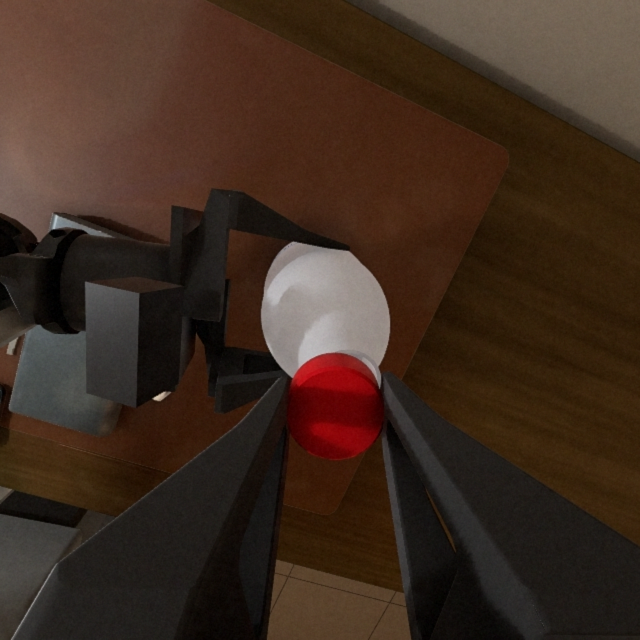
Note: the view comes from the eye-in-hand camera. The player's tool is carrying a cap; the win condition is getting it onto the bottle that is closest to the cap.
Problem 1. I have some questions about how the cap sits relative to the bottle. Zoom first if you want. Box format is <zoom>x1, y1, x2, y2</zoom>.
<zoom>260, 280, 450, 470</zoom>
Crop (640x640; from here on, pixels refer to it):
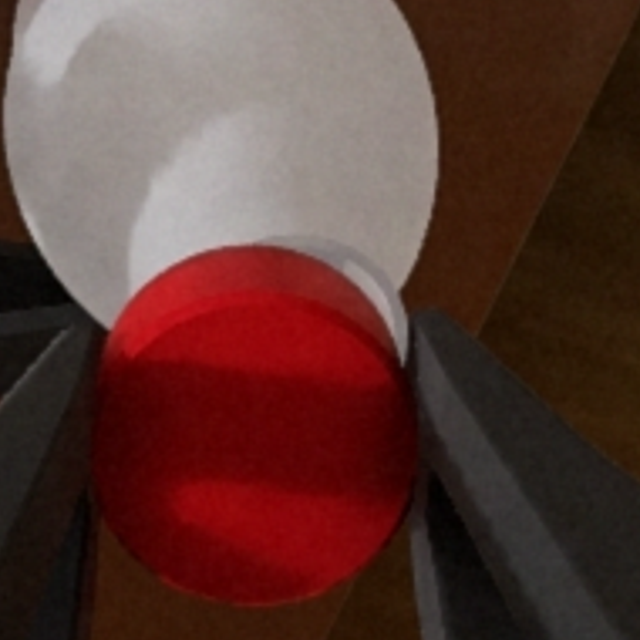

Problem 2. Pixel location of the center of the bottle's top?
(291, 346)

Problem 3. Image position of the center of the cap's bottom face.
(249, 389)

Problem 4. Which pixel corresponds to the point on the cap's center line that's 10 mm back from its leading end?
(252, 431)

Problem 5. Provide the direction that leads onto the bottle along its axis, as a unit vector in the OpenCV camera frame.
[-0.07, -0.25, 0.97]

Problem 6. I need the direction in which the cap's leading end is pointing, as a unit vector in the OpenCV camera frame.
[0.01, -0.18, 0.98]

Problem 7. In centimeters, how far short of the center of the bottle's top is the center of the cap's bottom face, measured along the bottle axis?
0.22 cm

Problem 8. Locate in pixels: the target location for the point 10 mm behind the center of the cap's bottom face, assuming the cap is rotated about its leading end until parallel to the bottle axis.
(261, 438)

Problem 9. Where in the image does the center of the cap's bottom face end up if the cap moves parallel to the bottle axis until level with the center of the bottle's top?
(247, 380)

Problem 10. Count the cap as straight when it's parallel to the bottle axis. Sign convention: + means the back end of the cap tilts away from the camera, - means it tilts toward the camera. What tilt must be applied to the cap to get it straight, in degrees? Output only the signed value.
+5

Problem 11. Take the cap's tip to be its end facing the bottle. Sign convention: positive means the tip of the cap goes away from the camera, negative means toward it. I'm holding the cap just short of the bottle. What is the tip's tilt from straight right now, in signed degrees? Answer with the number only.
5

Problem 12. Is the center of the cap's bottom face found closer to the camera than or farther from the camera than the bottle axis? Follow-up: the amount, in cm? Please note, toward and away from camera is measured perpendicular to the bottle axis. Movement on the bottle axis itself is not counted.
0.24 cm farther

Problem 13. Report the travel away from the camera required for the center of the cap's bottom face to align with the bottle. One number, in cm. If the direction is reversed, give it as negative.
-0.24

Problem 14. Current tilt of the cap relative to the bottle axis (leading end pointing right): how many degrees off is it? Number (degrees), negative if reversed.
+3

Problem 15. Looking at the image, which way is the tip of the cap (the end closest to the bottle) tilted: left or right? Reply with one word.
right

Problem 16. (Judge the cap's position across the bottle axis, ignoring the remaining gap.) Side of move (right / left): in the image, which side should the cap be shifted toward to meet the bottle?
Right

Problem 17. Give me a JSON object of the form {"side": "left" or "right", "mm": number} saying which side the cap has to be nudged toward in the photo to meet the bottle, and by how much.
{"side": "right", "mm": 5.3}
